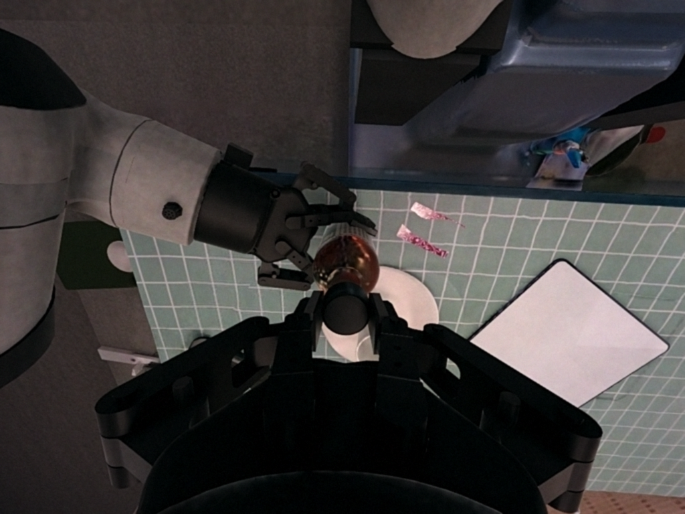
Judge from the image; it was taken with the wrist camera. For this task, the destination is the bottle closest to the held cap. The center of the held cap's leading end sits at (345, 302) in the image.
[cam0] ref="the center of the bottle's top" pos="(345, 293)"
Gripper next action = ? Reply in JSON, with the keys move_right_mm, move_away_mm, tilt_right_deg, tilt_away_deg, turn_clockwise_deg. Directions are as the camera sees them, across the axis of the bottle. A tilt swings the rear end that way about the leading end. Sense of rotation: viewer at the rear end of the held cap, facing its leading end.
{"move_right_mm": -0.5, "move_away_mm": 4.9, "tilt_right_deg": 0, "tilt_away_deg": 4, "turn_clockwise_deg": 0}
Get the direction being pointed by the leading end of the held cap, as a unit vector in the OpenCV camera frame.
[0.02, -0.30, 0.95]
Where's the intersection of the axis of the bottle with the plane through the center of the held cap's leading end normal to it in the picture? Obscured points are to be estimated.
(345, 308)
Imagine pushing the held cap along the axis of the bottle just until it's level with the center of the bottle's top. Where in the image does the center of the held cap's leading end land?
(346, 287)
